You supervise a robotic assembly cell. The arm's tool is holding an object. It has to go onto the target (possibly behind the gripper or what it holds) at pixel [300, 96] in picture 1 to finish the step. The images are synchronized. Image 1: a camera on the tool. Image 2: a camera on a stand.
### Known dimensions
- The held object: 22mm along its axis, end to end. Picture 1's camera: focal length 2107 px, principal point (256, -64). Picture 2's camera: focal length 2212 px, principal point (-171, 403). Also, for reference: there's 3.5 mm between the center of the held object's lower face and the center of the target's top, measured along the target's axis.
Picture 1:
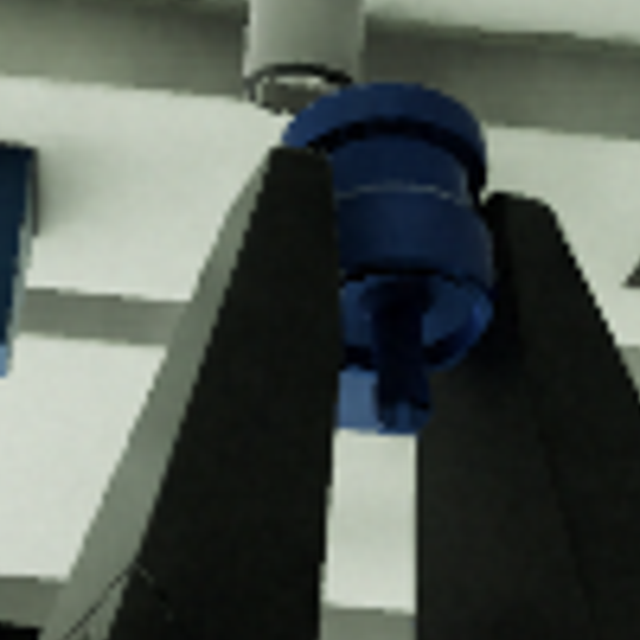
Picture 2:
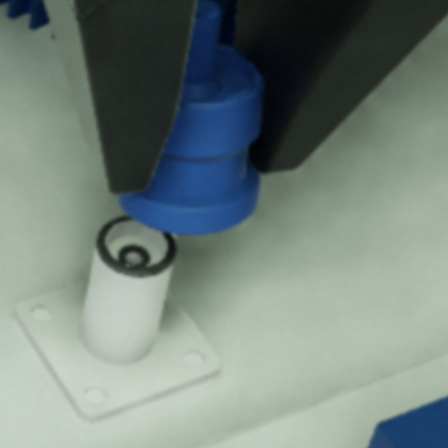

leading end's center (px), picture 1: (381, 145)
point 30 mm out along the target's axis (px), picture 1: (272, 513)
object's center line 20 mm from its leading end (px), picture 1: (400, 386)
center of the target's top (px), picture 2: (136, 243)
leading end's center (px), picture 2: (187, 199)
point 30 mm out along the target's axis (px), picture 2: (181, 35)
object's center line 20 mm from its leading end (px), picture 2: (199, 27)
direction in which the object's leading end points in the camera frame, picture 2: [0.04, 0.80, 0.60]
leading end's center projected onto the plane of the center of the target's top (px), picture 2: (182, 221)
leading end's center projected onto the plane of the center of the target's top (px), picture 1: (383, 100)
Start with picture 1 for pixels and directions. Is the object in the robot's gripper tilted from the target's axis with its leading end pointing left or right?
left
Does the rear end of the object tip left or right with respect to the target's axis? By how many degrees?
right, 5 deg
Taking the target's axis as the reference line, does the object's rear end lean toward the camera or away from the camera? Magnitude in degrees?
toward, 16 deg
